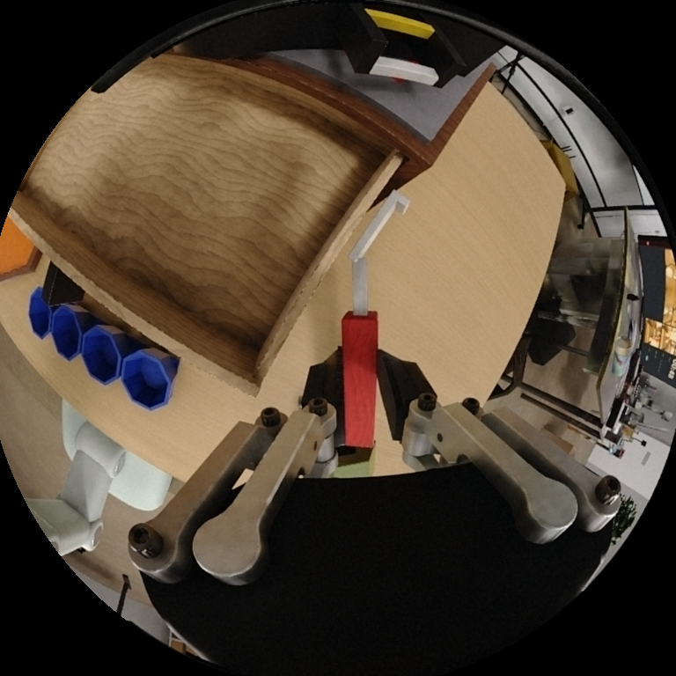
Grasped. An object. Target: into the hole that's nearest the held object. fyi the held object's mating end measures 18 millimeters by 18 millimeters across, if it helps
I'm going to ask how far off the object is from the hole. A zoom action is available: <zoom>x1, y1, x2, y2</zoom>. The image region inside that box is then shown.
<zoom>270, 330, 430, 490</zoom>
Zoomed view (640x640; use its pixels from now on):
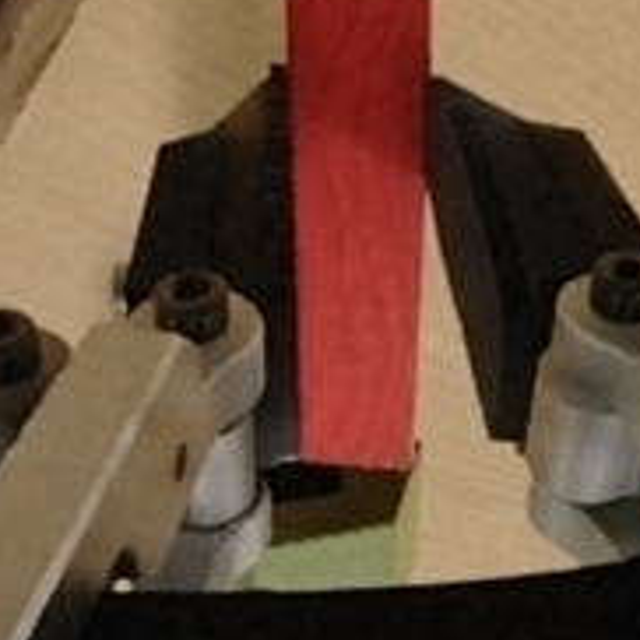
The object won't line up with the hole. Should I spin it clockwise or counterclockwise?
Spin it 22.4° counterclockwise.
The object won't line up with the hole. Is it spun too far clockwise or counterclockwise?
It's spun 22.4° too far clockwise.
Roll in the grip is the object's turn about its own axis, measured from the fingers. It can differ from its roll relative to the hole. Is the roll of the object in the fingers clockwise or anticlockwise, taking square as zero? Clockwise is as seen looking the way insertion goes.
clockwise
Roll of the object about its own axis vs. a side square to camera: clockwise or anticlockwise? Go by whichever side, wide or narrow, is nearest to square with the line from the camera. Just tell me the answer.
clockwise
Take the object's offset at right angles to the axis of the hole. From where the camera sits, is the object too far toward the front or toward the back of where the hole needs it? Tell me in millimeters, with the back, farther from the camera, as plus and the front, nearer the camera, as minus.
-7.5 mm
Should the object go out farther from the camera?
Yes
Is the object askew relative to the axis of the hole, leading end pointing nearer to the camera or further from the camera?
further
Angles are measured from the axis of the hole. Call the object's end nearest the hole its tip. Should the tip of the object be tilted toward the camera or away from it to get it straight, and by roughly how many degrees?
Toward the camera, 5.7°
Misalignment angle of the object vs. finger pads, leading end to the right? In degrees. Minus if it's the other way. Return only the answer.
0.0
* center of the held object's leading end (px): (360, 434)
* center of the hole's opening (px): (296, 463)
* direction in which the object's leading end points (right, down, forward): [0.04, 0.95, 0.32]
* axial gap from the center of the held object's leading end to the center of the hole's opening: 11.9 mm
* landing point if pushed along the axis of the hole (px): (360, 488)
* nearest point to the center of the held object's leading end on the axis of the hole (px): (294, 409)
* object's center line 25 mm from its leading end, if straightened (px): (359, 302)
